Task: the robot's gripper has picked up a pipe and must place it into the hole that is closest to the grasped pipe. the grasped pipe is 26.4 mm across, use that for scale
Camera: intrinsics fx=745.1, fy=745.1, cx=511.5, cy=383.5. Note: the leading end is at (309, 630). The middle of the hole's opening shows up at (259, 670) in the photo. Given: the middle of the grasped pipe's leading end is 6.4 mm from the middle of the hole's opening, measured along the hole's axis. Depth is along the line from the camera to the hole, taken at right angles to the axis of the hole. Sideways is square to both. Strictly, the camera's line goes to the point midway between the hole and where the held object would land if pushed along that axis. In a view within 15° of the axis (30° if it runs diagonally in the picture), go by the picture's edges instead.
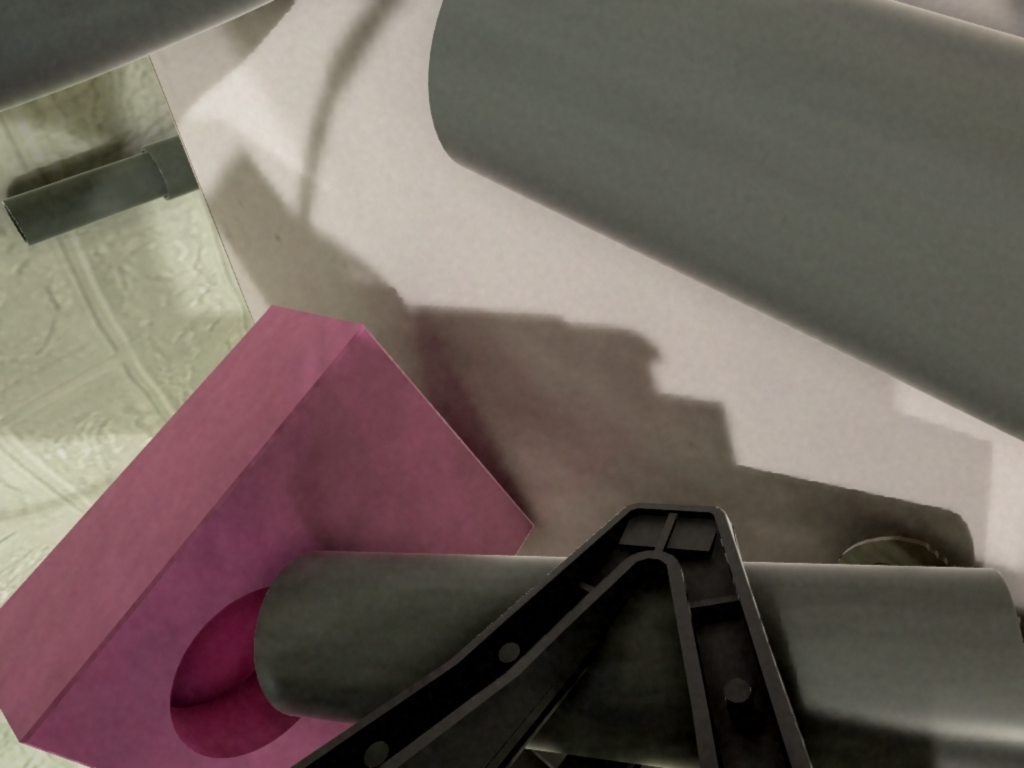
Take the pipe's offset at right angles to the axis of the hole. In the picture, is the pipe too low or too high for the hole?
It's too high in the picture.

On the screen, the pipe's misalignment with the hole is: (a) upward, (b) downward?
(a) upward

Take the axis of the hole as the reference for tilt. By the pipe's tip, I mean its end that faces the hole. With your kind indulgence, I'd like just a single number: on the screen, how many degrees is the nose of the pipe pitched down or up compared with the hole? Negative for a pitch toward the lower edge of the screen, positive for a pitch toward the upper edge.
-23°

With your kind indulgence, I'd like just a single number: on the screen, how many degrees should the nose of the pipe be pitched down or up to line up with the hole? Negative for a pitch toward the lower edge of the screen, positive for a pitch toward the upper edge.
+23°

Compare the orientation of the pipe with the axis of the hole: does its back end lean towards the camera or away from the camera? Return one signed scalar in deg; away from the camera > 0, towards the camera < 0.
4

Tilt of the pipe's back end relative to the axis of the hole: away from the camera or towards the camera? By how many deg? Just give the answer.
Away, 4°

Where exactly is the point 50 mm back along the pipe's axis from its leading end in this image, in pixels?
(592, 653)

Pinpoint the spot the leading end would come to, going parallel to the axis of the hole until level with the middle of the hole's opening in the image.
(289, 615)

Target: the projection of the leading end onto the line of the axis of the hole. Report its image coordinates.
(278, 687)
